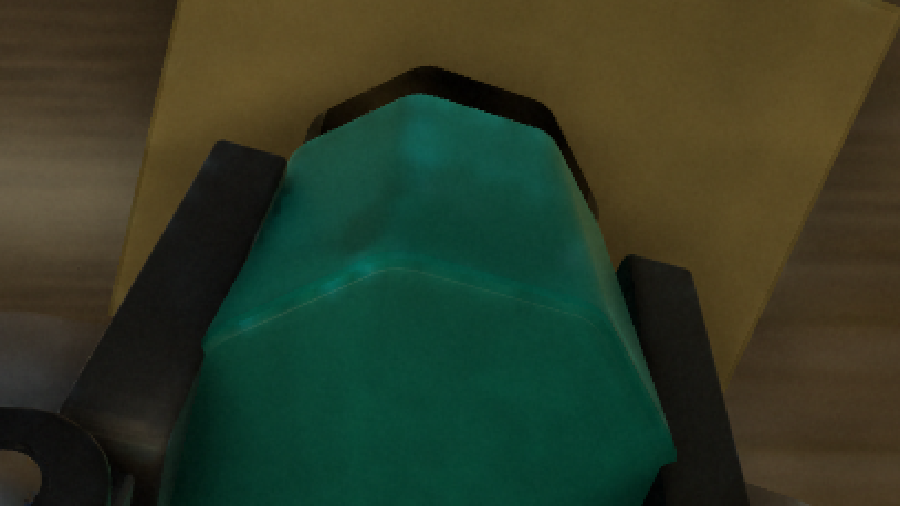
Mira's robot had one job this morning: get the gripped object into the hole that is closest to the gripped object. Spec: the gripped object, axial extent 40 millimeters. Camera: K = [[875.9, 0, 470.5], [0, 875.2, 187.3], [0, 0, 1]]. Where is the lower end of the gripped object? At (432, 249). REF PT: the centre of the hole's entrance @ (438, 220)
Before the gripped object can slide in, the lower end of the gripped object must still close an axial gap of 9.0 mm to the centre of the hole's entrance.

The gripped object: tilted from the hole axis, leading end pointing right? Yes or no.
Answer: No

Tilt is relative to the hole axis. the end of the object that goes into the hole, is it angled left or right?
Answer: left

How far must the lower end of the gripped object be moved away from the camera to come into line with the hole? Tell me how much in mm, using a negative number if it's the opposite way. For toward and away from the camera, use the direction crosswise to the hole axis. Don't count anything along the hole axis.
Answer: -0.5

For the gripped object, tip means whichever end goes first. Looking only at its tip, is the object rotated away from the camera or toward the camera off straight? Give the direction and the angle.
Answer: Toward the camera, 5°
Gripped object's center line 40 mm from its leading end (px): (416, 487)
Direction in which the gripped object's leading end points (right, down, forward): [-0.01, -0.40, 0.92]
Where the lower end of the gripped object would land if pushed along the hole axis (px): (438, 224)
